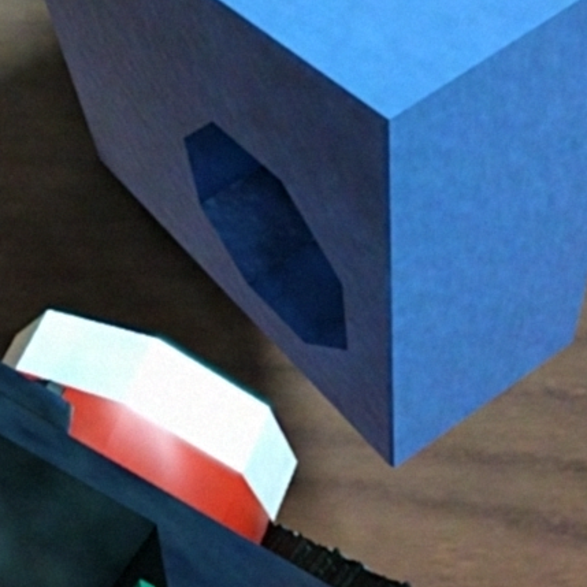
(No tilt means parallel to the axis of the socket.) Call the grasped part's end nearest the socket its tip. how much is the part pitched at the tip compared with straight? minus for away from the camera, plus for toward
-14°
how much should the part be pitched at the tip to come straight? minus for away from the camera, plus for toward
+14°
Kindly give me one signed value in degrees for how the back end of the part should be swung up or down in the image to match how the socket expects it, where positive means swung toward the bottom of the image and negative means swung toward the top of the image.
-29°
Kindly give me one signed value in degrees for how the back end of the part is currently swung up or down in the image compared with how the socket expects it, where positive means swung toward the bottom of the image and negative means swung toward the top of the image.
+29°
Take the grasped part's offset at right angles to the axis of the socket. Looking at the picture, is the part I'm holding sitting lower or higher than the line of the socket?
lower
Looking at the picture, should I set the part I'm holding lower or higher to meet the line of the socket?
higher
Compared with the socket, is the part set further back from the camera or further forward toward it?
Further forward
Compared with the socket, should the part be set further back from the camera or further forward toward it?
Further back
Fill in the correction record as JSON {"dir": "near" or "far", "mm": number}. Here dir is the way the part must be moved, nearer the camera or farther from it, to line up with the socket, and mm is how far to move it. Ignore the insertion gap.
{"dir": "far", "mm": 14.0}
